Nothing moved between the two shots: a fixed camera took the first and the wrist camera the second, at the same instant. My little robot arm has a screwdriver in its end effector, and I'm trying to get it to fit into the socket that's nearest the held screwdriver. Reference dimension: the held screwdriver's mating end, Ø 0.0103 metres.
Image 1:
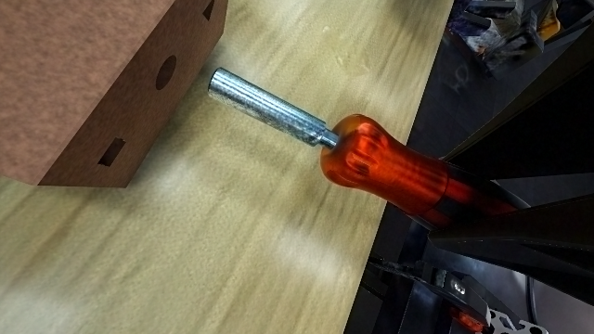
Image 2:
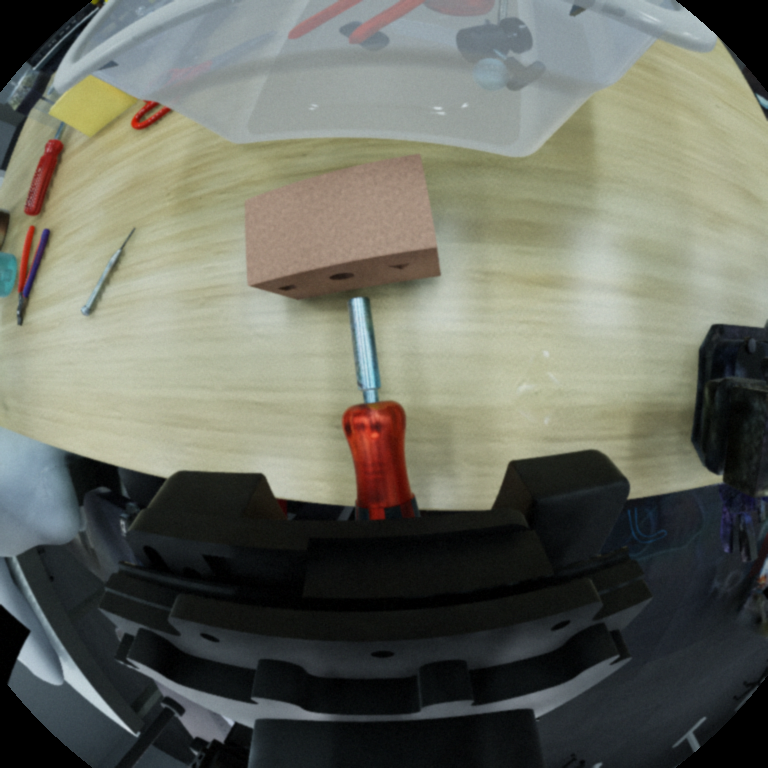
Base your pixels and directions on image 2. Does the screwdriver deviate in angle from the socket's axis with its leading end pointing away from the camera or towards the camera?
Away
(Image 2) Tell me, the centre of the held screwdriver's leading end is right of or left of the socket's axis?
Right
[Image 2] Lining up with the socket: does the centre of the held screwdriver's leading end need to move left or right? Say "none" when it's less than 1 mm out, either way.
Left
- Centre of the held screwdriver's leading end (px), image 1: (213, 81)
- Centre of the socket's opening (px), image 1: (166, 73)
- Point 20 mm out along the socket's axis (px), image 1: (229, 108)
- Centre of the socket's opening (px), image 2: (341, 276)
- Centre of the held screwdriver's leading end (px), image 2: (358, 299)
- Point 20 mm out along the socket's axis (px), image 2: (346, 319)
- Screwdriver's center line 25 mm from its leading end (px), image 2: (365, 354)
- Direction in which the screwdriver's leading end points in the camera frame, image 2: [-0.13, -0.99, 0.03]
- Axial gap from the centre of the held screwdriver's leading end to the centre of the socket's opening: 11.8 mm
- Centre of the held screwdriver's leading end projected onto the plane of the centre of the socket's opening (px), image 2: (355, 274)
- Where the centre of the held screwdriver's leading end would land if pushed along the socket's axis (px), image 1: (177, 59)
